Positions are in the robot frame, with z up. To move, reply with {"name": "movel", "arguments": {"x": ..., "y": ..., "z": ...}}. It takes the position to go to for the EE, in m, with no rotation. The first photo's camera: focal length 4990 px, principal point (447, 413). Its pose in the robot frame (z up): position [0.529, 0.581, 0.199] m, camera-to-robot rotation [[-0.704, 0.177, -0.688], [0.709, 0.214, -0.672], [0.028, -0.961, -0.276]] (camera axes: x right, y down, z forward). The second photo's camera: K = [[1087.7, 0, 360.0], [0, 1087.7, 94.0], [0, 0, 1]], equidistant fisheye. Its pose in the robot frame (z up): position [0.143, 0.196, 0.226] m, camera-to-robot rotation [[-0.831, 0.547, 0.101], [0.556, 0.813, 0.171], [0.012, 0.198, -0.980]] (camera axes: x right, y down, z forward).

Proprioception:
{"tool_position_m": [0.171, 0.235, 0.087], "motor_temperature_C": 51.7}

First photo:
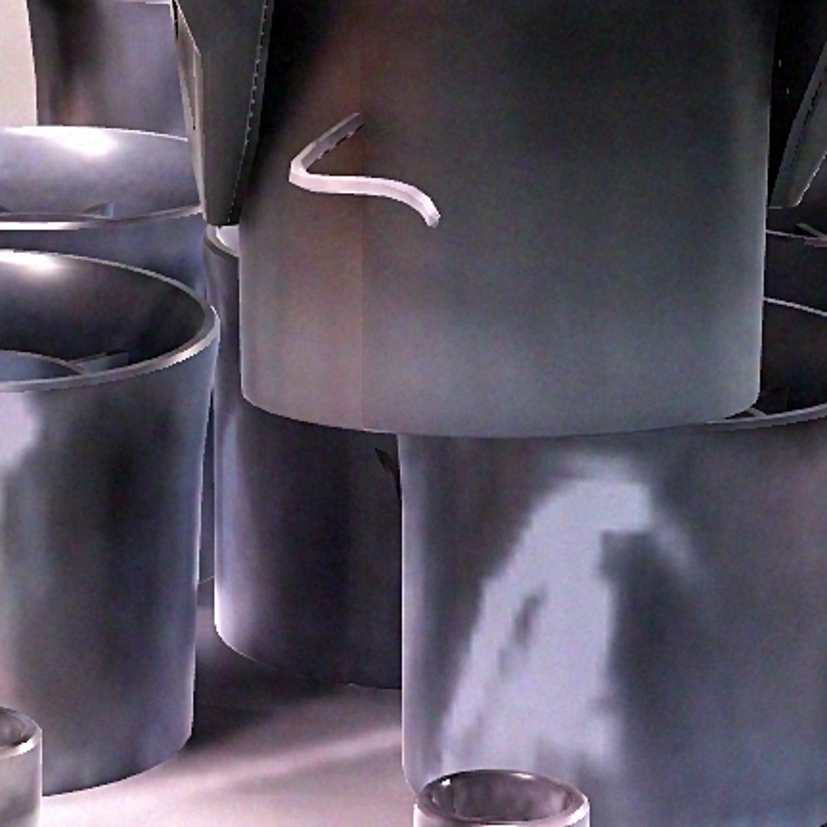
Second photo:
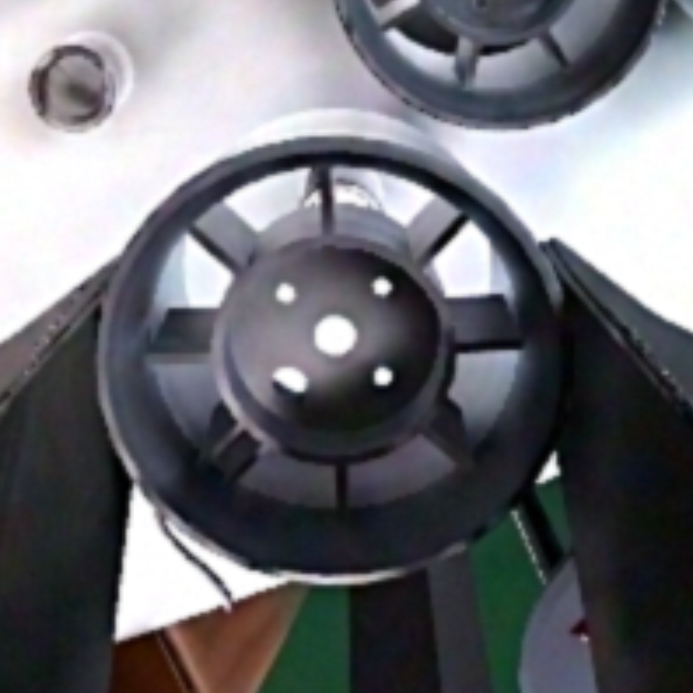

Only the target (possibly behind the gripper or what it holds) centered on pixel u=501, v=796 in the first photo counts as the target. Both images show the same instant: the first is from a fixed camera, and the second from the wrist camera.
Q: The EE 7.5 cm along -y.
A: {"name": "movel", "arguments": {"x": 0.171, "y": 0.160, "z": 0.087}}
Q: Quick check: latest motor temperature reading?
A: 51.7 C
